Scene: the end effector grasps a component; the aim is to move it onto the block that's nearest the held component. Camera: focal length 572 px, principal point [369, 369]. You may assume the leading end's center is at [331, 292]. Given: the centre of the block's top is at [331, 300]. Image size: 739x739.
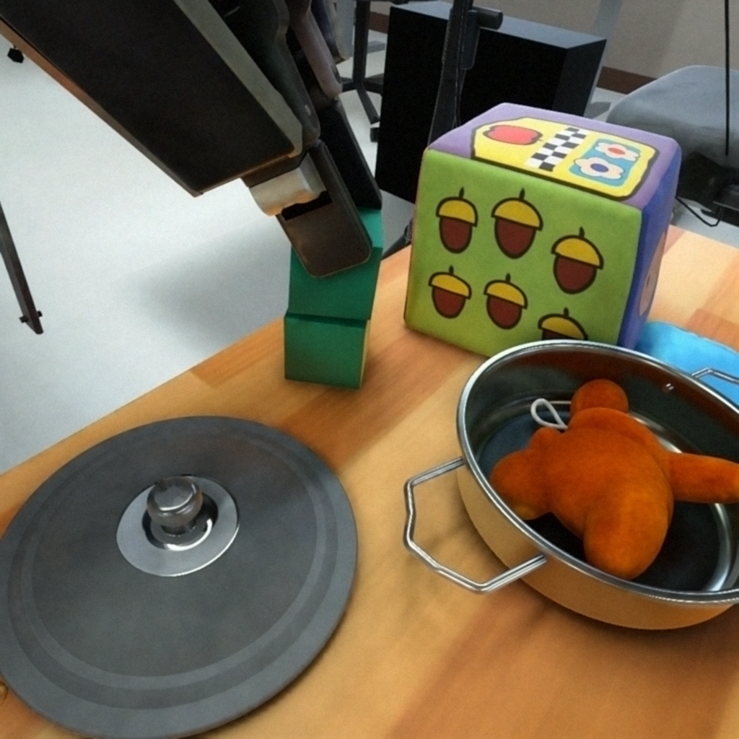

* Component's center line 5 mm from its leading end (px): [332, 281]
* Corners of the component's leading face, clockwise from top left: [294, 266], [369, 274], [370, 321], [287, 312]
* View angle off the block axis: 56.0°
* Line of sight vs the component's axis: 55.0°
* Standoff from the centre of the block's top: 3 mm
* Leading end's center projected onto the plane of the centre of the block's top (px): [330, 299]
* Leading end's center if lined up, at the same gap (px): [331, 293]
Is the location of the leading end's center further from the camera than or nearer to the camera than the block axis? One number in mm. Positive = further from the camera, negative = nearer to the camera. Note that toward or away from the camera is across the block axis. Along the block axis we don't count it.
0
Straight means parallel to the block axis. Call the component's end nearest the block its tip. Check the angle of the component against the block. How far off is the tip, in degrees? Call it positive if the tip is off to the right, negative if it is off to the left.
-3.2°
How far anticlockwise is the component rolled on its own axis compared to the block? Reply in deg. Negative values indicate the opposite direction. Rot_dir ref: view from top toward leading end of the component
+7.9
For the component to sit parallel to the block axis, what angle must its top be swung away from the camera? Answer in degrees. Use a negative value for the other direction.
+1.8
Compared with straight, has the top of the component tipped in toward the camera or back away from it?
It has tipped 1.8 degrees in toward the camera.
